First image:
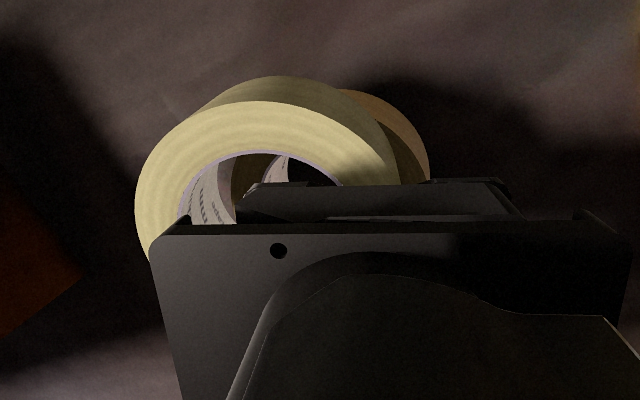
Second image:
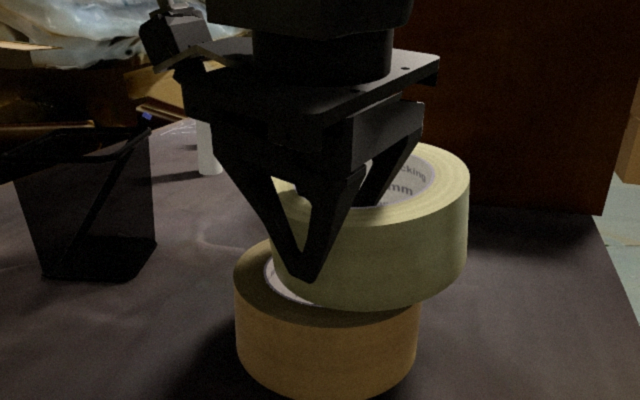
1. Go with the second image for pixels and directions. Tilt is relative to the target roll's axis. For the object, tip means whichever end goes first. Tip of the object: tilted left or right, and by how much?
Right by 7°

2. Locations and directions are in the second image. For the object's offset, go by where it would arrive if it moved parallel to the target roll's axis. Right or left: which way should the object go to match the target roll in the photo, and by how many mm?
Left, 22.4 mm

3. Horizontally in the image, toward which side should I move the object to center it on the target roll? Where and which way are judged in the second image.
The left.

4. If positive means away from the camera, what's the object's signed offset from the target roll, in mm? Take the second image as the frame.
+5.0 mm

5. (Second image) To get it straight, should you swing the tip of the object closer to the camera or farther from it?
closer

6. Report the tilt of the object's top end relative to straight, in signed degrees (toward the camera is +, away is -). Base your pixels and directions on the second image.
+5°

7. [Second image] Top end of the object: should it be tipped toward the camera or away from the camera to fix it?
away
